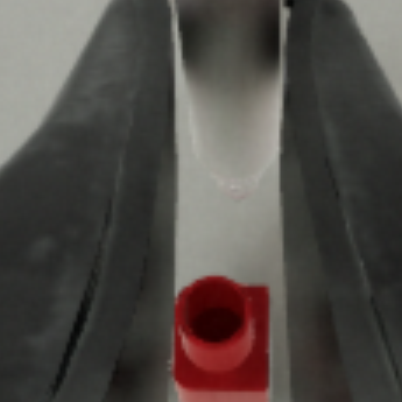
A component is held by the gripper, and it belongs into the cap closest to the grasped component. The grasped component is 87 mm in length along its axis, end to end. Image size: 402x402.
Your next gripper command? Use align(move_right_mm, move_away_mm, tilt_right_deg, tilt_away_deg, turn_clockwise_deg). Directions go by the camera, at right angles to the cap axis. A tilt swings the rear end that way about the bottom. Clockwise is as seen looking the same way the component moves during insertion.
align(-4.4, -8.7, 0, 1, 0)
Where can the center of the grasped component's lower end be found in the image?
(238, 190)
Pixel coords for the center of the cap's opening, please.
(214, 311)
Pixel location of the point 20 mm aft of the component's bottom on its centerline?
(234, 123)
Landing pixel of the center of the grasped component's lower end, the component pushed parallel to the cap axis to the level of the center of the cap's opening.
(242, 237)
